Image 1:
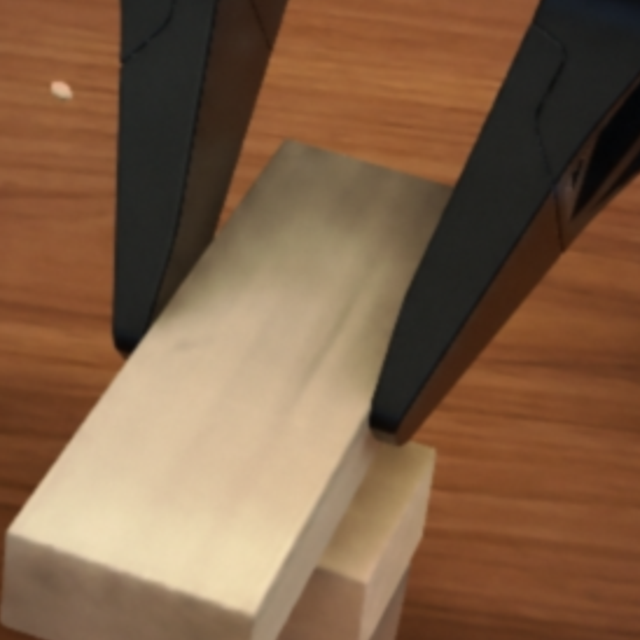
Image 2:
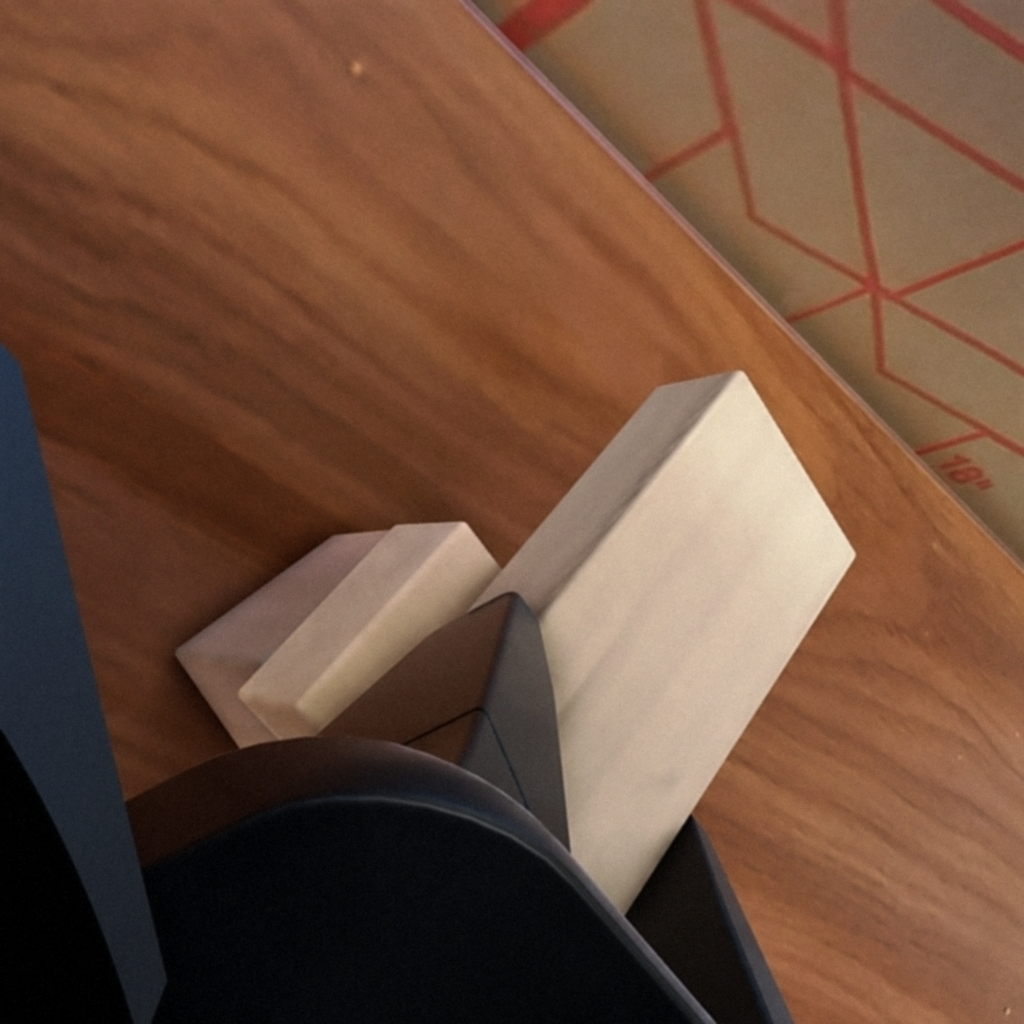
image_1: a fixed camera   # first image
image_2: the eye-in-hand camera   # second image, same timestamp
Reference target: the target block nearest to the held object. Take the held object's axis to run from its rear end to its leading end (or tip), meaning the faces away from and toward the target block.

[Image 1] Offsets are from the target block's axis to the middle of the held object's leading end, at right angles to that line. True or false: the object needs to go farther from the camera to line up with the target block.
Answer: False

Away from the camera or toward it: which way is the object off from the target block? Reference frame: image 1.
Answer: away

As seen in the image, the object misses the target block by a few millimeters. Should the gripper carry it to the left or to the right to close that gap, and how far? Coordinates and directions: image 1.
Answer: To the right, 5.2 mm
